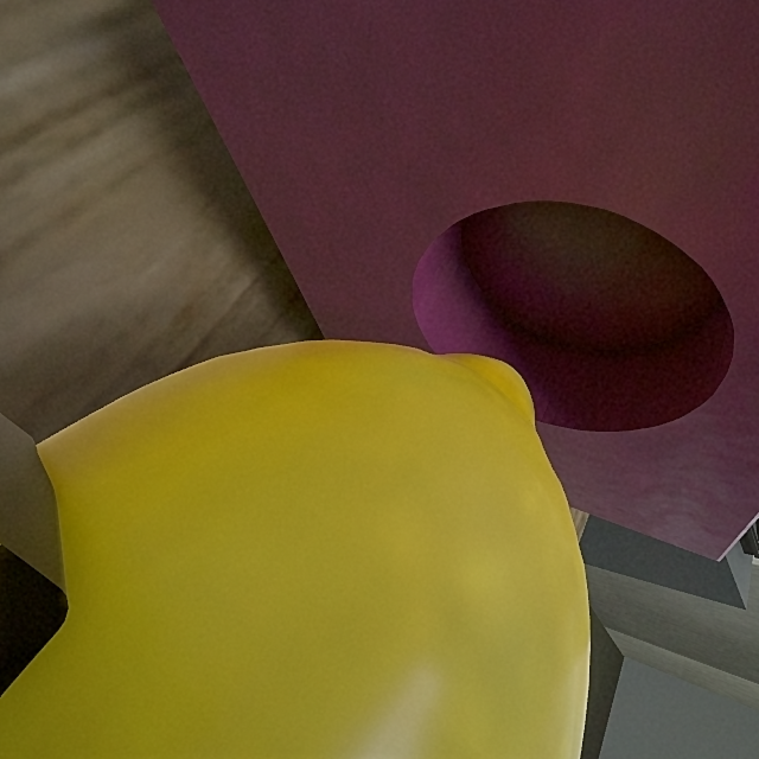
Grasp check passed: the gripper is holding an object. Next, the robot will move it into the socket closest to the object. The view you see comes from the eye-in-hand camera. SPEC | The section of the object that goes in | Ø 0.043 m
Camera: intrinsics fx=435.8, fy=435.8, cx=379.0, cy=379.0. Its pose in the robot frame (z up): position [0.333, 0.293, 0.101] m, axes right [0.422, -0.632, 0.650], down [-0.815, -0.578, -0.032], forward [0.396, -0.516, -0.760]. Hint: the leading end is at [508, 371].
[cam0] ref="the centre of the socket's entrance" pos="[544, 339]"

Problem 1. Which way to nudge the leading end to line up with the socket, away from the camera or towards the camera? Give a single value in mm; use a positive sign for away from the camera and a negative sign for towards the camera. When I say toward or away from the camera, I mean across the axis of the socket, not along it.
+3.4

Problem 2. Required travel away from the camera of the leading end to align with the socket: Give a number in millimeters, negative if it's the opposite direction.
+3.4

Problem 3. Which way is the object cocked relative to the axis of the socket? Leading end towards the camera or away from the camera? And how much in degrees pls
Towards, 4°

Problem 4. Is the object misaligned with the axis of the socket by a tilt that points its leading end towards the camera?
Yes

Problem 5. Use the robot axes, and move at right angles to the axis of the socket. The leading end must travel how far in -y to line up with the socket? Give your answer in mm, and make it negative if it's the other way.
+4.1

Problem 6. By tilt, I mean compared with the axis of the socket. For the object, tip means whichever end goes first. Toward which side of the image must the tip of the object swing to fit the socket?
Left

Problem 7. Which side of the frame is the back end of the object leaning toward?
Left

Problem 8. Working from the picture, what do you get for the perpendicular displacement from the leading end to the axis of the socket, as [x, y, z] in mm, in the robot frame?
[-0.5, -4.1, -0.4]

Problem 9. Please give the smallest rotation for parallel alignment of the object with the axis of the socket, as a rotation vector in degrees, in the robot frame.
[2, 12, 5]
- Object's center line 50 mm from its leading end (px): [205, 714]
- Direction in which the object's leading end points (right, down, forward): [0.67, -0.66, 0.33]
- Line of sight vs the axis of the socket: 48°
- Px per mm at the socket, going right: 7.0
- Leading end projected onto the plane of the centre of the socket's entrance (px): [534, 318]
